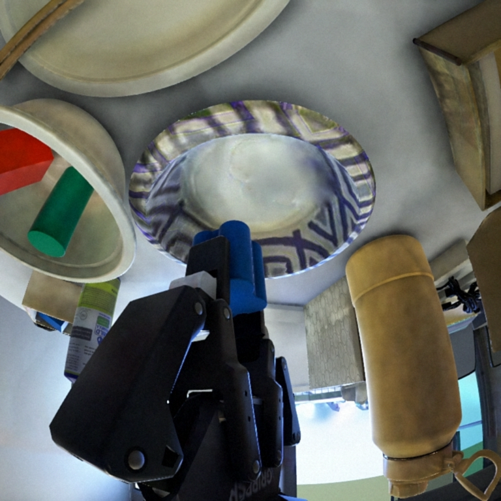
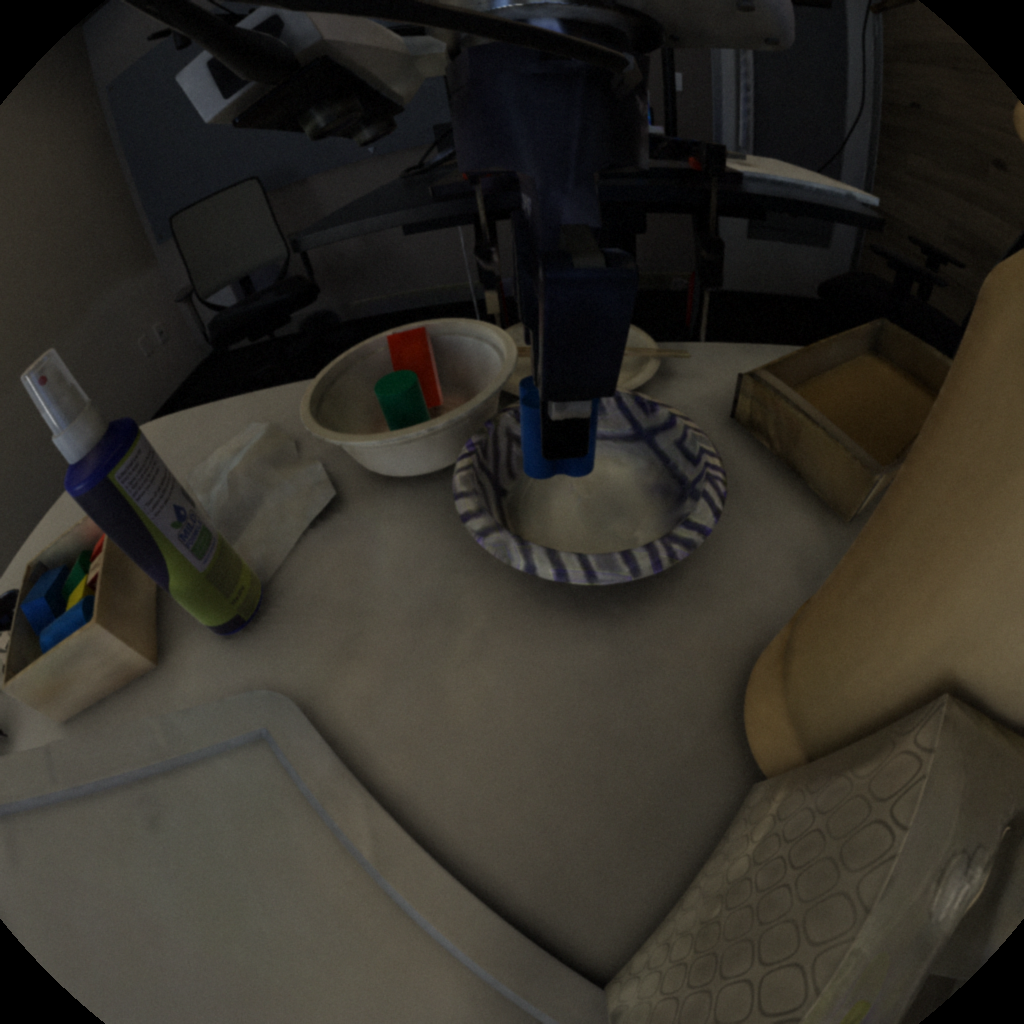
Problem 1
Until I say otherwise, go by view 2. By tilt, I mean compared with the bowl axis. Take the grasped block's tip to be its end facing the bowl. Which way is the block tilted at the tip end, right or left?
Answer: Left
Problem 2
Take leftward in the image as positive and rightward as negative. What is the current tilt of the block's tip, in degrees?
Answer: 4°
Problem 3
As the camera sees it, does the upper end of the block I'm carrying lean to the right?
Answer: Yes
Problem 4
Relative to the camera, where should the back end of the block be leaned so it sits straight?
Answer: Toward the camera
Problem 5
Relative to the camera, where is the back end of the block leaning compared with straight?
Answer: Away from the camera
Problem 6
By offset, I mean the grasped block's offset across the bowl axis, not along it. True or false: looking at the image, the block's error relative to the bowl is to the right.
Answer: False
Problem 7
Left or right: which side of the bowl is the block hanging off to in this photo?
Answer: left
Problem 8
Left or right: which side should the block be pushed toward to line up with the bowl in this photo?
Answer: right
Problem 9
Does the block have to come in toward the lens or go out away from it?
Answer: out
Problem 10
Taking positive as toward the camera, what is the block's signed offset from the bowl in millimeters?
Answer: +5 mm
